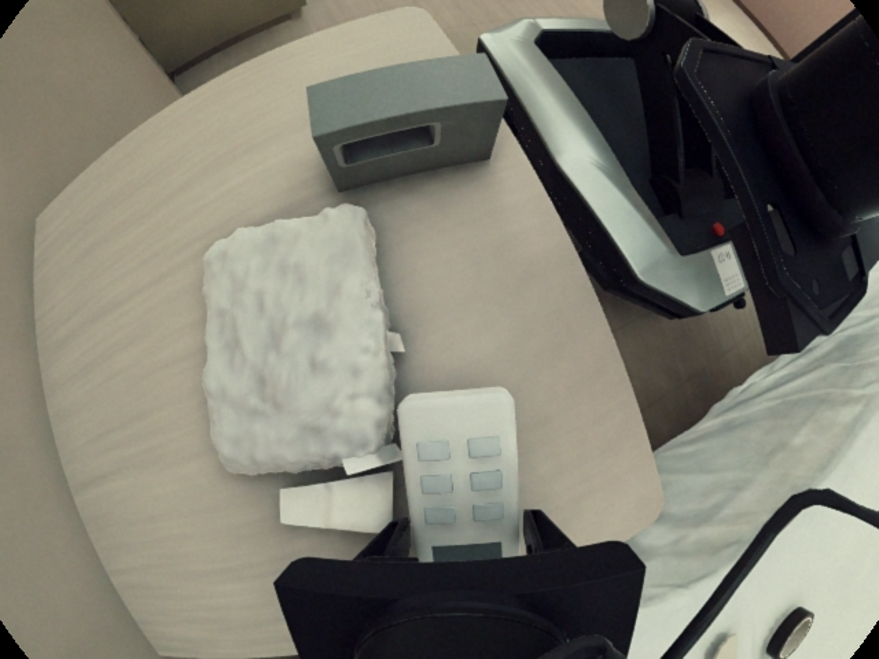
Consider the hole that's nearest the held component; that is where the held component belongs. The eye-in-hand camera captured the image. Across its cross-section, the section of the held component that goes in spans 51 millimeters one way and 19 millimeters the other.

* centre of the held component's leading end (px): (454, 392)
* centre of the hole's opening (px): (388, 144)
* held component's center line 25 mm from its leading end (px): (459, 445)
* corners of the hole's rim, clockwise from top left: (338, 146), (435, 123), (434, 145), (345, 165)
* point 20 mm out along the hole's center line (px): (395, 173)
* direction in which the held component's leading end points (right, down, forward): [-0.09, -1.00, 0.02]
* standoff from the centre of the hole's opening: 135.6 mm
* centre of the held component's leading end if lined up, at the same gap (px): (453, 391)
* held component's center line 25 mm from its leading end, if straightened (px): (468, 445)
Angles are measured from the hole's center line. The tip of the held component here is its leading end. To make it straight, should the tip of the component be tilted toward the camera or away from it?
The tip should be tilted 4° away from the camera.
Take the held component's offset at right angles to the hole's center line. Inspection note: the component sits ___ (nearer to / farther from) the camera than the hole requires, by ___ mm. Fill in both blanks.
Nearer to, 6.3 mm
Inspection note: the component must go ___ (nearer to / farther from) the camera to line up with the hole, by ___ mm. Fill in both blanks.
Farther from, 6.3 mm
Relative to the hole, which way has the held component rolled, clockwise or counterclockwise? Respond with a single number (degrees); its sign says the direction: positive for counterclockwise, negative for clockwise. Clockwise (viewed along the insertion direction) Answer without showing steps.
6
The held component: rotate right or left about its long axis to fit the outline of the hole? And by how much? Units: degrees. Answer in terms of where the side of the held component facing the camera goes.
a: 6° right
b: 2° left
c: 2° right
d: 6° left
a
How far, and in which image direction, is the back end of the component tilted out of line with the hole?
10° to the left
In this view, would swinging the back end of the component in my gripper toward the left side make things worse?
Yes
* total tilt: 11°
